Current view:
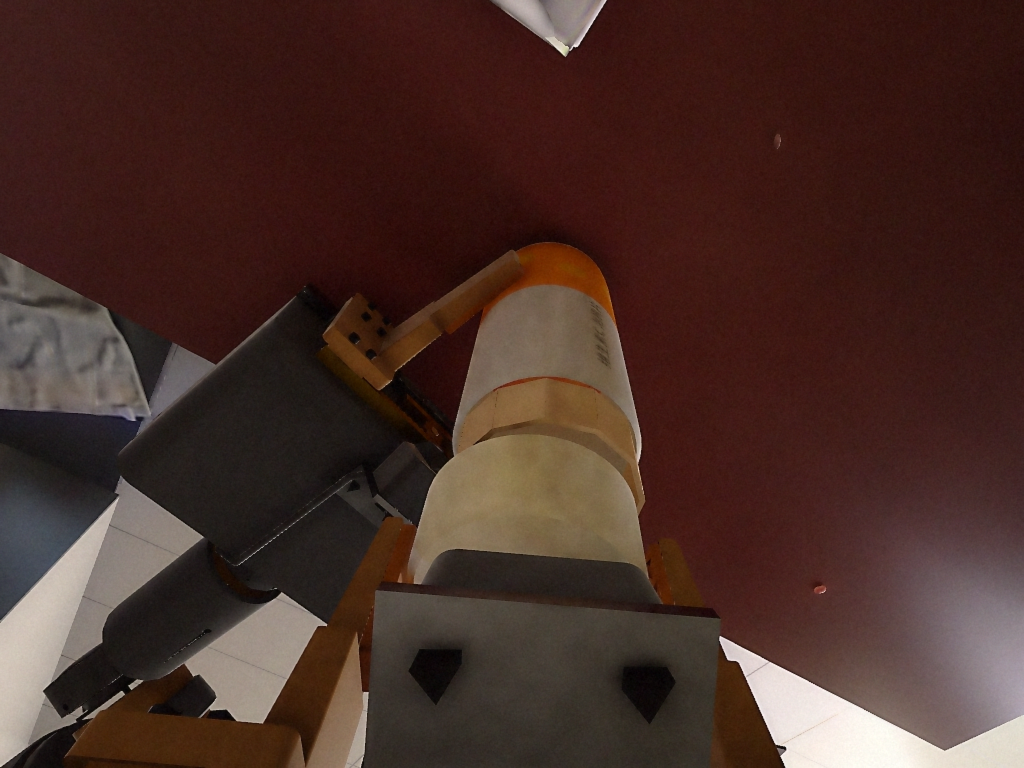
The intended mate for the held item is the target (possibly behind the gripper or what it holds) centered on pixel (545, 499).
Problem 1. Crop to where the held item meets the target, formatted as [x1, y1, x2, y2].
[330, 290, 770, 730]
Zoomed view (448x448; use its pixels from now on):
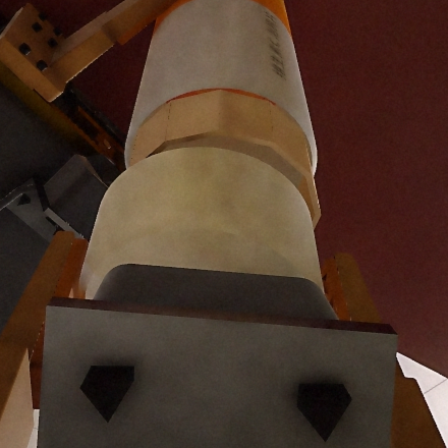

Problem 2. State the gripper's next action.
Move the held item 4 mm to the right and 5 mm toward the viewer. Then push it straight on.

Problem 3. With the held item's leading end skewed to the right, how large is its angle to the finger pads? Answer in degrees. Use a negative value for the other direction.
0

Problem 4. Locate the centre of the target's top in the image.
(219,213)

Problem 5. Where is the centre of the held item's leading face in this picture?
(203,234)

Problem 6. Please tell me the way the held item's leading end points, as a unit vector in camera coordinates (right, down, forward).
[0.06, -0.50, 0.86]

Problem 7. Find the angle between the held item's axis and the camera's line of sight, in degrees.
44°

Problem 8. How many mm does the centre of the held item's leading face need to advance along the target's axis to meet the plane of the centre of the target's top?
2 mm

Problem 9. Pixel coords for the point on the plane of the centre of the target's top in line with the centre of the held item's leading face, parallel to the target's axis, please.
(203,227)

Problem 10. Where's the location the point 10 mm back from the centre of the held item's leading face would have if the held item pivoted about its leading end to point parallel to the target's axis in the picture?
(202,266)

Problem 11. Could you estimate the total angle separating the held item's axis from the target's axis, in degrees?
1°
